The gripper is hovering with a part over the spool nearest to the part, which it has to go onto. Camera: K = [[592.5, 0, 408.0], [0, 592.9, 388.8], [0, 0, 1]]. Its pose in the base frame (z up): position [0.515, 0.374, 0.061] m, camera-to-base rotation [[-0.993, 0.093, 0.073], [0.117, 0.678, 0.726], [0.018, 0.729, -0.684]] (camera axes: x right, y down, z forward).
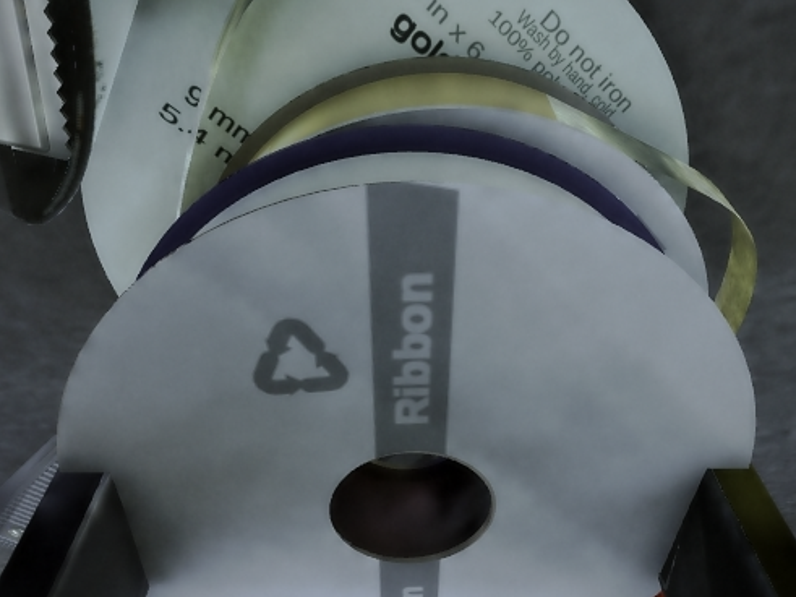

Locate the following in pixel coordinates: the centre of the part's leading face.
[407, 414]
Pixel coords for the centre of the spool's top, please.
[438, 371]
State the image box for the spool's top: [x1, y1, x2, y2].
[170, 106, 706, 507]
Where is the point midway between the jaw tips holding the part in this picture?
[405, 415]
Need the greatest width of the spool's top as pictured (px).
537 px
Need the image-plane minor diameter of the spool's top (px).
396 px
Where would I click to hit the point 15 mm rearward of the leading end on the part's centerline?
[411, 487]
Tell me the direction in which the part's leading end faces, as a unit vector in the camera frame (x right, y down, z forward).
[-0.04, -0.61, 0.79]
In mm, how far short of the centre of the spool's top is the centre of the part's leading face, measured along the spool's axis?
8.9 mm
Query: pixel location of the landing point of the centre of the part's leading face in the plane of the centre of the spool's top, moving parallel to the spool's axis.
[406, 372]
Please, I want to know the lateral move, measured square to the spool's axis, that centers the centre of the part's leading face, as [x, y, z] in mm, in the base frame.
[-5.2, 0.3, 0.0]
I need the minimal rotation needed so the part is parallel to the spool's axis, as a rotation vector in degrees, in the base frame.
[-9, 2, 0]
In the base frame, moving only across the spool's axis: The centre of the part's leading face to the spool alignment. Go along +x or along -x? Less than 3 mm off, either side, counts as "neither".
-x
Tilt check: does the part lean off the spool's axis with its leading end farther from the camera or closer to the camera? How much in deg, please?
Farther, 9 degrees
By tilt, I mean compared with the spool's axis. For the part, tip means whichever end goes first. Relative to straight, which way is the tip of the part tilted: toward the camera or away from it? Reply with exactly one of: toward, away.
away
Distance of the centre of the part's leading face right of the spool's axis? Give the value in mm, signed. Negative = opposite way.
-5.2
